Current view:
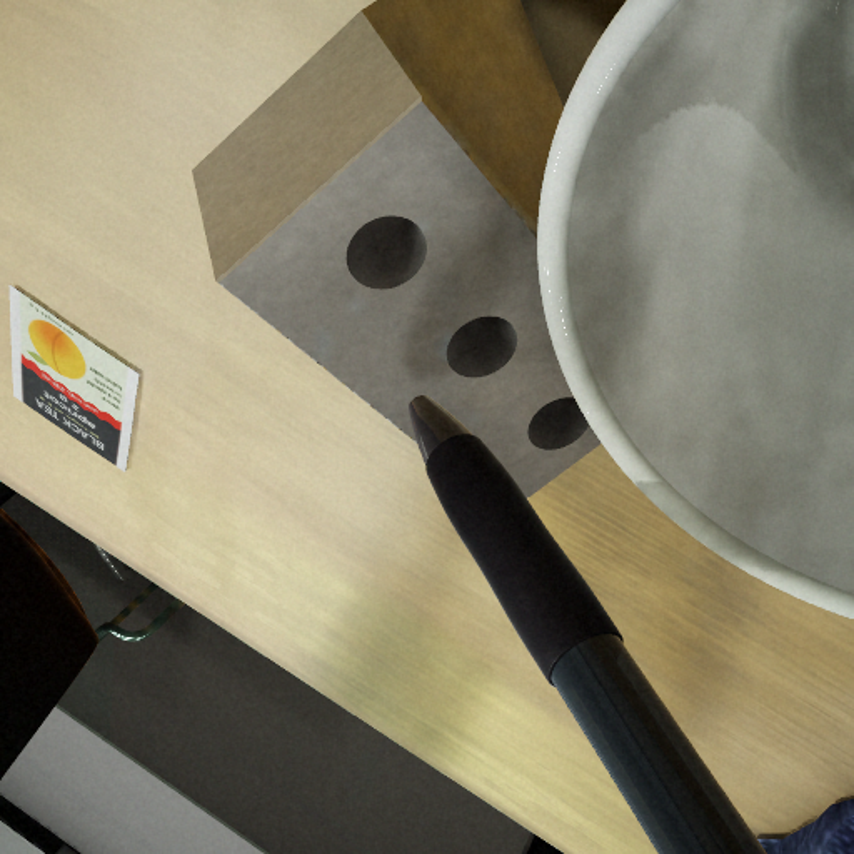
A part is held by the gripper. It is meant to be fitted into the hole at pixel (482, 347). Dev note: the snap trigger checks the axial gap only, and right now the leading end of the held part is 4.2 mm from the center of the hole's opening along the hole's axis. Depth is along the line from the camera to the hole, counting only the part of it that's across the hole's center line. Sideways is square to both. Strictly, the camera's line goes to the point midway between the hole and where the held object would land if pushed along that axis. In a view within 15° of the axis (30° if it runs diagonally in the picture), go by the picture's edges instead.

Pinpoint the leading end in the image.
(419, 403)
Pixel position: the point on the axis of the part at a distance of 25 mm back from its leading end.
(486, 508)
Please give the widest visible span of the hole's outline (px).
75
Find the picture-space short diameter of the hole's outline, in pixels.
56
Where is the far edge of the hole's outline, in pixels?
(493, 372)
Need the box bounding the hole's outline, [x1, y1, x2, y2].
[446, 316, 517, 377]
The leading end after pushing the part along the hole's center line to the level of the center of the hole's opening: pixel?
(412, 388)
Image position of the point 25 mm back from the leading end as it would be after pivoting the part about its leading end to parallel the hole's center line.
(465, 511)
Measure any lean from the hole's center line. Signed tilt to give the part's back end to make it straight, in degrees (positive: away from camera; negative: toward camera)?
-4°
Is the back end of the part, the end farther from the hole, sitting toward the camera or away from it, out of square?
Away from it
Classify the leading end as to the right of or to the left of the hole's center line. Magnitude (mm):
13.1 mm left
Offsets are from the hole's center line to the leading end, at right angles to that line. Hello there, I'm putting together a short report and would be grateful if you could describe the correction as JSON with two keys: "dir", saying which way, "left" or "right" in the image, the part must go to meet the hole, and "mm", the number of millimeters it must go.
{"dir": "right", "mm": 13.1}
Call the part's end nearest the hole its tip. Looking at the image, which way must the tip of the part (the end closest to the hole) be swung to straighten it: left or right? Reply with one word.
right
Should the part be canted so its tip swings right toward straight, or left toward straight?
Right
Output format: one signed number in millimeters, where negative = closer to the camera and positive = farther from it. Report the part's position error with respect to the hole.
1.2
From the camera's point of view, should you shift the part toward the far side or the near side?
The near side
